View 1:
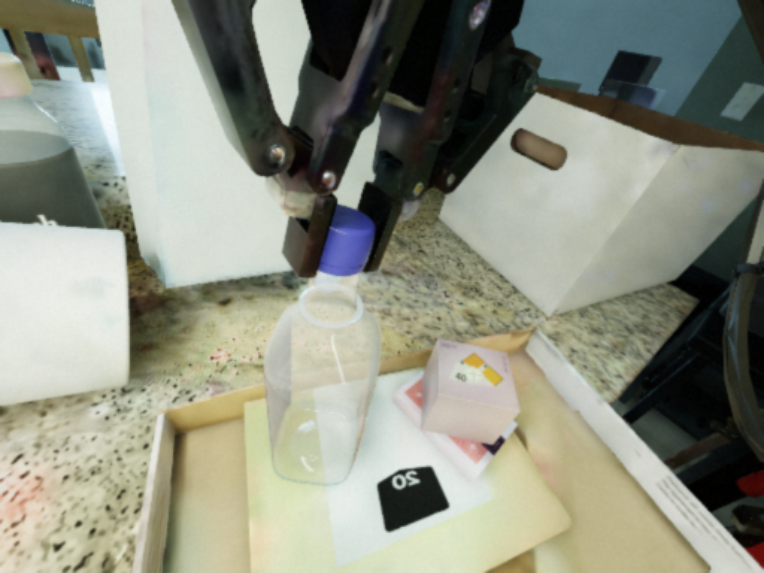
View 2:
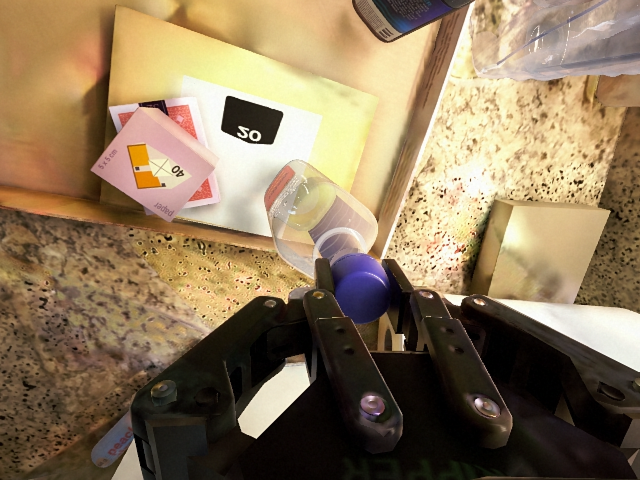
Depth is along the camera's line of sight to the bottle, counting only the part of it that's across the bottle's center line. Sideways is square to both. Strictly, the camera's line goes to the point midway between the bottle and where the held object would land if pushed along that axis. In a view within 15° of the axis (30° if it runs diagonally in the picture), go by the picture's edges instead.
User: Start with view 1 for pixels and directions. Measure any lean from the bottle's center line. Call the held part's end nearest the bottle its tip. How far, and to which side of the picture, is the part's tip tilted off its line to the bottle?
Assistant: 8.1° to the left
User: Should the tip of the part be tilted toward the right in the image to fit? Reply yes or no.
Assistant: yes
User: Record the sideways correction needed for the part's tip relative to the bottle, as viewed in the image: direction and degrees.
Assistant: Right, 8.1°
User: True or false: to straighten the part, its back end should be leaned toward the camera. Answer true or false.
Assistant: true
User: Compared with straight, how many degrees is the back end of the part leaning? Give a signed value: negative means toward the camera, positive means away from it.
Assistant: +6.3°
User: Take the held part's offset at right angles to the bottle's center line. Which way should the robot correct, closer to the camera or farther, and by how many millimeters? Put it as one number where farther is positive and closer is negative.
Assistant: -1.2 mm
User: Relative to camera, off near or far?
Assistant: Far
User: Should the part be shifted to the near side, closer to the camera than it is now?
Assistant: Yes
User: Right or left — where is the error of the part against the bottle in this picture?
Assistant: Left
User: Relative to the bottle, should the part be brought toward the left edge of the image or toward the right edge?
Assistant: It should be brought toward the right edge.
